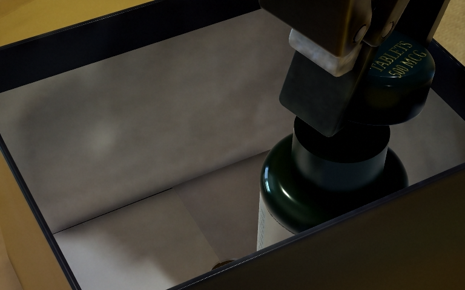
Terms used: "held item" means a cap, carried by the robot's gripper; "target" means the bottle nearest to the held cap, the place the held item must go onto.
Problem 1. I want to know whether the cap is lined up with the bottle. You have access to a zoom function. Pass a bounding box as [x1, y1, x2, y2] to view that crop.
[225, 10, 465, 250]
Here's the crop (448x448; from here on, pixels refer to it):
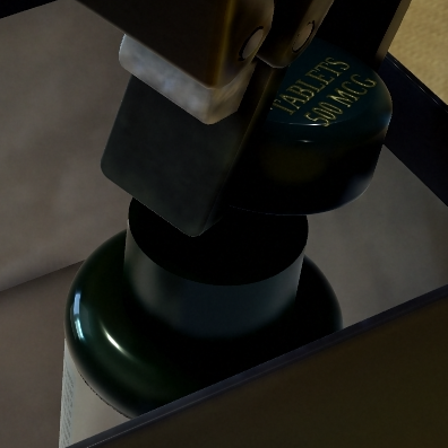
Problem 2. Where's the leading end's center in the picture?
[259, 153]
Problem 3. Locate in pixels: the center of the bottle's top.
[218, 220]
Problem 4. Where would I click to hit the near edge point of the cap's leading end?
[252, 214]
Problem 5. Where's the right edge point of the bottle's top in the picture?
[309, 233]
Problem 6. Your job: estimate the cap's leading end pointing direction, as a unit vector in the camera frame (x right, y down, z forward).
[-0.12, 0.81, 0.58]
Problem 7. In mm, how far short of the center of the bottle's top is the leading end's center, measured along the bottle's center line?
5.4 mm
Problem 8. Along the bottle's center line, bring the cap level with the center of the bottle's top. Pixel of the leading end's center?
[255, 176]
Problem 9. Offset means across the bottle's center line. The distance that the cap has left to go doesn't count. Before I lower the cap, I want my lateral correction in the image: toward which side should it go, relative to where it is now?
The left.
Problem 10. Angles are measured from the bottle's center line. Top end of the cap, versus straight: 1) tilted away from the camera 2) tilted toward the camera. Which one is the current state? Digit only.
1
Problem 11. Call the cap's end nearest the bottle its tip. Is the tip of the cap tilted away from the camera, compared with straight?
No
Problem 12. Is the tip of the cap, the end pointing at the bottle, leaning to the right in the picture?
No
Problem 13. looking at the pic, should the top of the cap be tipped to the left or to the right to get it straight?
left
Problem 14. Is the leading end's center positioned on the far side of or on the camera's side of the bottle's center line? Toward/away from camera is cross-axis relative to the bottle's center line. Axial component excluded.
Far side
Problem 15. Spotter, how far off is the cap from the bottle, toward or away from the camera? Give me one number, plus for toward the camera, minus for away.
-12.4 mm
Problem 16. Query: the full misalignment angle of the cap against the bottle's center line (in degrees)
12
